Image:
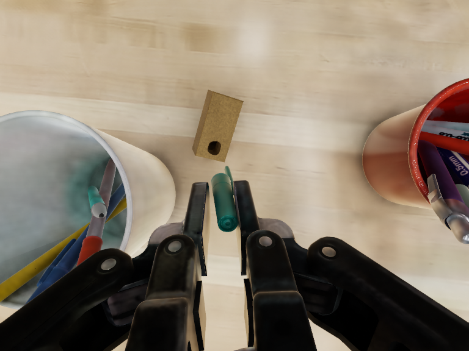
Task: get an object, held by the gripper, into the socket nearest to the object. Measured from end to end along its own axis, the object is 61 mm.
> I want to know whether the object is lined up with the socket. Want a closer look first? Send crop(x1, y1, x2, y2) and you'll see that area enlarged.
crop(160, 120, 260, 220)
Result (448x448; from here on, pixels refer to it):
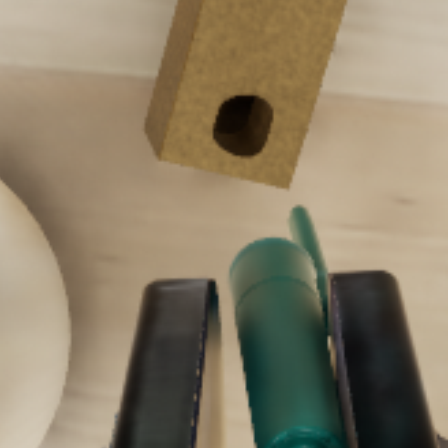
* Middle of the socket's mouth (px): (242, 125)
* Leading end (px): (297, 215)
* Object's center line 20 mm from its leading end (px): (310, 277)
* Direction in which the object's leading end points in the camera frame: [-0.10, -0.38, 0.92]
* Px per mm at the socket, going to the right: 6.4
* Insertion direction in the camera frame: [-0.26, -0.35, 0.90]
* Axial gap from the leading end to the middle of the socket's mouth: 32.5 mm
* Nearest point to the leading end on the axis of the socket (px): (291, 189)
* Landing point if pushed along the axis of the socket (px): (248, 147)
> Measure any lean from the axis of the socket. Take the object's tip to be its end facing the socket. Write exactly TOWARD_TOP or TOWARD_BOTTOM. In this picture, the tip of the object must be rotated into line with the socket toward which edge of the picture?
TOWARD_BOTTOM
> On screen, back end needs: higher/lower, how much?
Higher, 2°
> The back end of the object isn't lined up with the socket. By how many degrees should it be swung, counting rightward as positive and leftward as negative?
+9°
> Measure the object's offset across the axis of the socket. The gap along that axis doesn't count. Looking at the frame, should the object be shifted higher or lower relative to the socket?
Higher
